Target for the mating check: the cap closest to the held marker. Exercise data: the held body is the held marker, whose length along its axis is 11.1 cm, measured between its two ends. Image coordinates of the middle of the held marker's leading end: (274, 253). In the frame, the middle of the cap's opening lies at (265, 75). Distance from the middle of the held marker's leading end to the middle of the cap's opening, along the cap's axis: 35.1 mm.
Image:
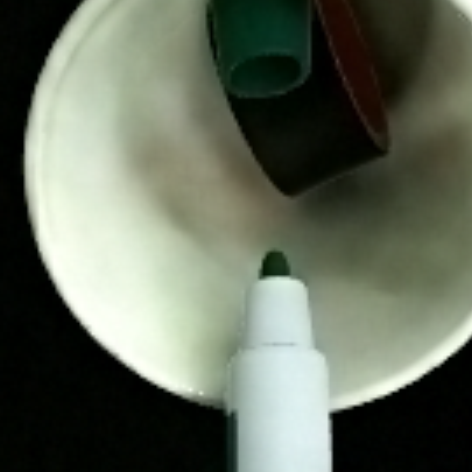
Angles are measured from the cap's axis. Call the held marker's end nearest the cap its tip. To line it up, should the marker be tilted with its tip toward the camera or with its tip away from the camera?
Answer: Tilt it 5° with its tip toward the camera.
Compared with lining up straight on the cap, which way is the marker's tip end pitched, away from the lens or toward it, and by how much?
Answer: Away from the lens, 5°
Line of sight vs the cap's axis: 59°
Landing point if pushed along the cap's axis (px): (269, 72)
